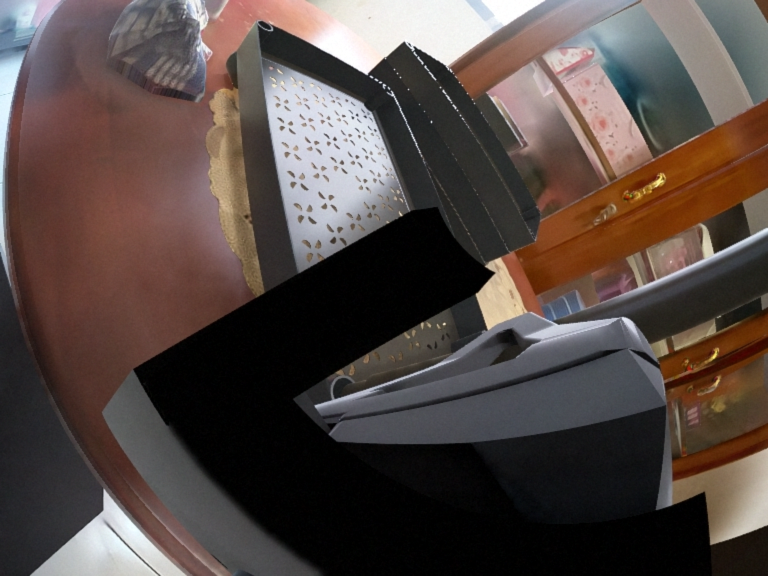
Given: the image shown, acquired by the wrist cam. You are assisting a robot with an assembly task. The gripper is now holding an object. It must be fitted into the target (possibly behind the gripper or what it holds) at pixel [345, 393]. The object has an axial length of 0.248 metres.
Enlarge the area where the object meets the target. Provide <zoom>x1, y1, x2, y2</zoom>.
<zoom>290, 350, 390, 450</zoom>
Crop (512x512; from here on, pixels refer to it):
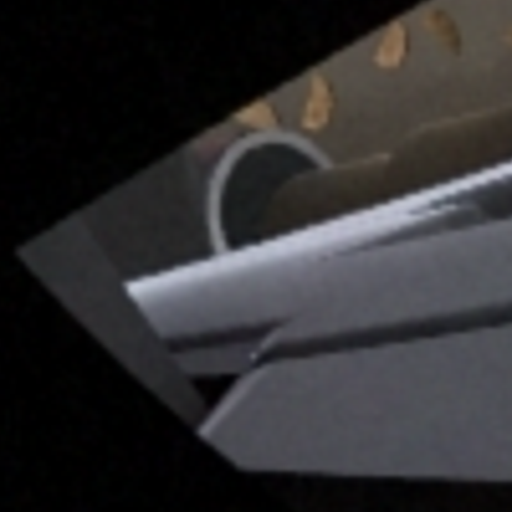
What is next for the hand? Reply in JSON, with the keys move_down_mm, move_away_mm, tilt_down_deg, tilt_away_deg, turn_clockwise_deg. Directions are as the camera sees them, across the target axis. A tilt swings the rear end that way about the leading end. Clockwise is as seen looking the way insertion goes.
{"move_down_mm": -2.9, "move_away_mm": -2.1, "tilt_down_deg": 0, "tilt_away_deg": 0, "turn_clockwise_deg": 0}
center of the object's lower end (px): [316, 245]
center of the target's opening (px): [283, 220]
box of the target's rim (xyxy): [222, 146, 340, 294]
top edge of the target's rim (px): [267, 146]
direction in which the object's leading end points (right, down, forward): [-0.72, 0.35, 0.60]
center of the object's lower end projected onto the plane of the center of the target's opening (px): [306, 247]
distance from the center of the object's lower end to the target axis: 3.6 mm
